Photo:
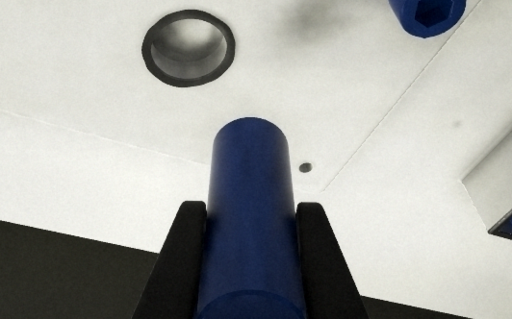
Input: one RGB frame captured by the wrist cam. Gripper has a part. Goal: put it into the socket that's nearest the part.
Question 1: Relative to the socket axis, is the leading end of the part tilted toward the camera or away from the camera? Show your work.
If it were straight, the part would be seen about 45° from end-on
It's seen about 32° from end-on
Its rear end leans 45 - 32 = 13° toward the camera, so its leading end points away from the camera
So: away

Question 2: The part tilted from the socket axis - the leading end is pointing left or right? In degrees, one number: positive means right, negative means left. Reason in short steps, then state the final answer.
Leading end at (250,148)
30 mm back along its center line: (250,243)
If it were straight, that would be at (273,268)
The difference has a component of 19.2 px left
At about 5.76 px/mm, that's 19.2 / 5.76 = 3.3 mm
Its rear end leans asin(3.3 / 30) = 6° that way, so its leading end points right
So: 6

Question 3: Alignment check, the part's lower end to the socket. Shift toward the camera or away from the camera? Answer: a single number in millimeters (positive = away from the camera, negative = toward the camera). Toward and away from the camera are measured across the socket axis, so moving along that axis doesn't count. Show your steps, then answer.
Leading end at (250,148), socket at (189,51)
Gap along the axis ≈ 20.6 mm
Pushed straight in, it lands at (238,87)
Its miss has a component of 43.8 px away from the camera
Scale that way ≈ 3.41 px/mm
Offset = 43.8 / 3.41 = 12.8 mm
So: -12.8

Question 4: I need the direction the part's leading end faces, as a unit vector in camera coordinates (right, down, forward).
[0.04, -0.46, 0.89]

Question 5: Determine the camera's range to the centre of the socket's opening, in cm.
14.5 cm

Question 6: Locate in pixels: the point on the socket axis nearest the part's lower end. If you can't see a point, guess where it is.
(195,111)
